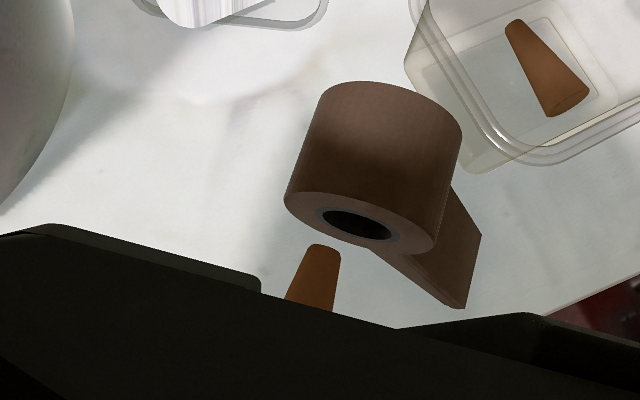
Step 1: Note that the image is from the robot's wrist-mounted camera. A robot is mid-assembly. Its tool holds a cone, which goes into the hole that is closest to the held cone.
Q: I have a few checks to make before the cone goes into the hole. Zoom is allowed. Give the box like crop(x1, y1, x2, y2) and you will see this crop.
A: crop(250, 170, 440, 360)
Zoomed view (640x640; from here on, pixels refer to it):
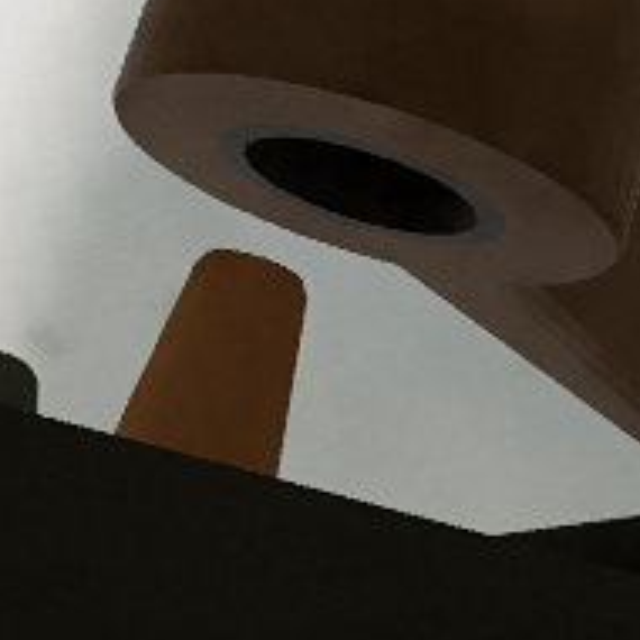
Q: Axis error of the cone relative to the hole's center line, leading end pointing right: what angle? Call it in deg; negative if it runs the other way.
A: -1
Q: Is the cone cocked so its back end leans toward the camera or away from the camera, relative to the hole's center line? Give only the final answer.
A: Toward
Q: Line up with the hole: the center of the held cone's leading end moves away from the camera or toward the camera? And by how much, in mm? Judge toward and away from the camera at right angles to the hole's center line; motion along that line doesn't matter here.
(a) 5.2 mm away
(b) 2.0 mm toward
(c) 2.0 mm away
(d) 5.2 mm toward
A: a
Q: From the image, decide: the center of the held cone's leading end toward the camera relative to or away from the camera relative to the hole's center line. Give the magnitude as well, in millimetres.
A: Toward, 5.2 mm
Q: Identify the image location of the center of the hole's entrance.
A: [359, 187]
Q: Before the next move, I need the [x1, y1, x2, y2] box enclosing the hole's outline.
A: [244, 136, 478, 234]
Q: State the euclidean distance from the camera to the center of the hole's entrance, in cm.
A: 12.3 cm
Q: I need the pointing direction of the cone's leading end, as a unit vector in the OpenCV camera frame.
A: [0.30, -0.89, 0.34]
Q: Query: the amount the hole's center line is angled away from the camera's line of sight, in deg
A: 74°
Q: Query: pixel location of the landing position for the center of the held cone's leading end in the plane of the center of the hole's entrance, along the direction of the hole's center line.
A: [295, 144]
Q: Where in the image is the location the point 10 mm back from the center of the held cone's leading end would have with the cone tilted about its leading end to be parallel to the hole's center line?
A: [208, 409]
